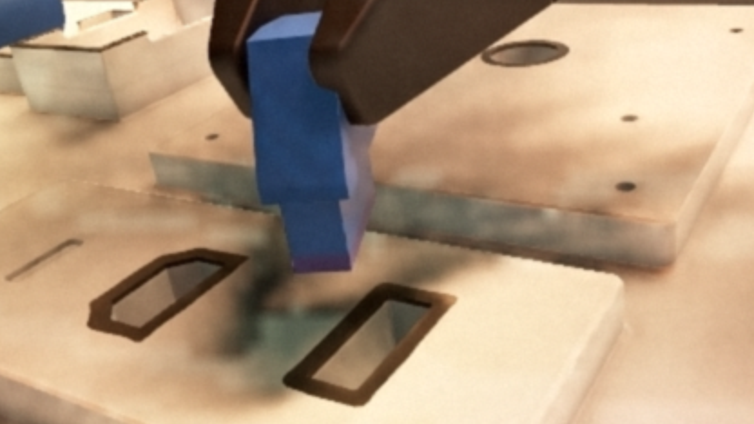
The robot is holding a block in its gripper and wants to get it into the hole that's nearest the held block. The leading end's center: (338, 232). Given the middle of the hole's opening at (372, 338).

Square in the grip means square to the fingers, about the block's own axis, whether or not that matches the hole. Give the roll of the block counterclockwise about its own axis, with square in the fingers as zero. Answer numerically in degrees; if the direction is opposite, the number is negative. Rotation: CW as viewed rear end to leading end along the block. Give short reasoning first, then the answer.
Across its leading end, its midline runs from (312, 233) to (365, 230)
Square in the fingers, that would run from (315, 229) to (361, 235)
So it's rolled about 20° counterclockwise
So: +20

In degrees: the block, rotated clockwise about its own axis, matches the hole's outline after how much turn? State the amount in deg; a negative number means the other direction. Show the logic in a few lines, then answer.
Across its leading end, its midline runs from (312, 233) to (365, 230)
Matched to the hole, that would run from (316, 228) to (361, 236)
So it's rolled about 23° counterclockwise
So: +23

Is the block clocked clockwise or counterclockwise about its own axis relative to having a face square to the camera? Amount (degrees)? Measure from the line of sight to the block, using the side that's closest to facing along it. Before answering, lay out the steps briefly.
Across its leading end, its midline runs from (312, 233) to (365, 230)
Square to the camera, that would run from (311, 237) to (365, 227)
So it's rolled about 16° clockwise
So: 16° clockwise

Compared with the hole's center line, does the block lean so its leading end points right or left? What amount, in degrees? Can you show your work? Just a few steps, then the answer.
Leading end at (338, 232)
20 mm back along its center line: (308, 75)
If it were straight, that would be at (311, 74)
The difference has a component of 2.8 px left
At about 9.03 px/mm, that's 2.8 / 9.03 = 0.3 mm
Its rear end leans asin(0.3 / 20) = 1° that way, so its leading end points right
So: 1° right

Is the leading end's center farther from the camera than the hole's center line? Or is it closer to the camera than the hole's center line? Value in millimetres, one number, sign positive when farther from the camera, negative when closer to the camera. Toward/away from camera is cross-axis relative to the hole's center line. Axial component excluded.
+2.0

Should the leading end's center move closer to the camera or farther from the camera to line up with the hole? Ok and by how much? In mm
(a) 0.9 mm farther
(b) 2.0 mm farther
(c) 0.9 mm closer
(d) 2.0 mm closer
d

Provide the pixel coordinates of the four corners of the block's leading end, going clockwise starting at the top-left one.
(327, 199), (376, 196), (351, 270), (294, 273)

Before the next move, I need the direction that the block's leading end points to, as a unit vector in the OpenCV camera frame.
[0.14, 0.89, 0.44]

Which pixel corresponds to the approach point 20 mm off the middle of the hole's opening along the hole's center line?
(350, 197)

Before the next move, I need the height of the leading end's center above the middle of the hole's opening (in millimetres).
14.7

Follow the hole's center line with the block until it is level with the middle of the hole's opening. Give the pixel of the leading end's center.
(355, 332)

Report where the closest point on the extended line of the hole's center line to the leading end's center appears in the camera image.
(356, 237)
